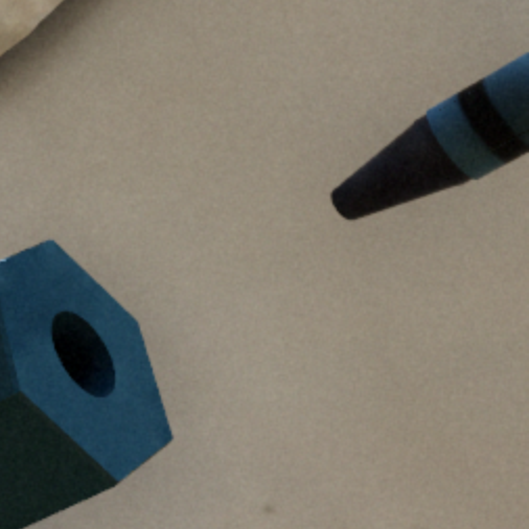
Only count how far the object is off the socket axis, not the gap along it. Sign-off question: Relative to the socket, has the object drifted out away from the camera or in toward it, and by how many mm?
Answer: Out away from the camera, 8.5 mm
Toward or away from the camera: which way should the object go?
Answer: Toward the camera
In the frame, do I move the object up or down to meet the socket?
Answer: down
